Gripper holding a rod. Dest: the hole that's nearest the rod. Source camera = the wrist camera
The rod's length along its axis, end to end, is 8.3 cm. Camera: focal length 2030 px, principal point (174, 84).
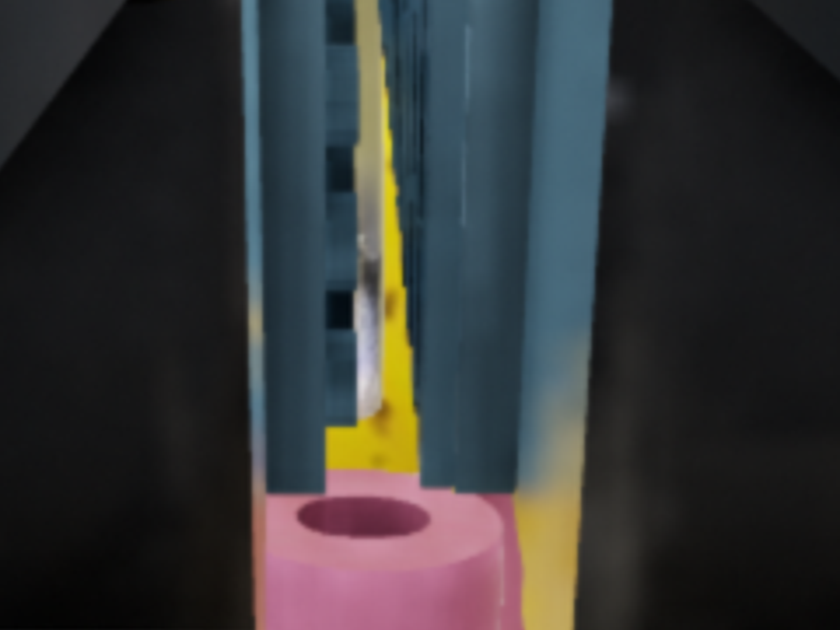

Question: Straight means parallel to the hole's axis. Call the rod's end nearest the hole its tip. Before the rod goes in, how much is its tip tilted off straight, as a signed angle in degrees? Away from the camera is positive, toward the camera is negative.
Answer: +16°

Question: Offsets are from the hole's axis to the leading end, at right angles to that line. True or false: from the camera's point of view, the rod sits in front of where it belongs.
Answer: True

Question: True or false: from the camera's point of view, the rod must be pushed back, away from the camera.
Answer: True

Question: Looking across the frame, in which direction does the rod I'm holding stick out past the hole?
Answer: To the left.

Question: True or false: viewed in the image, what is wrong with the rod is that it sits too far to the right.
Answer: False

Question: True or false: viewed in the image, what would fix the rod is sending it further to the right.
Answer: True
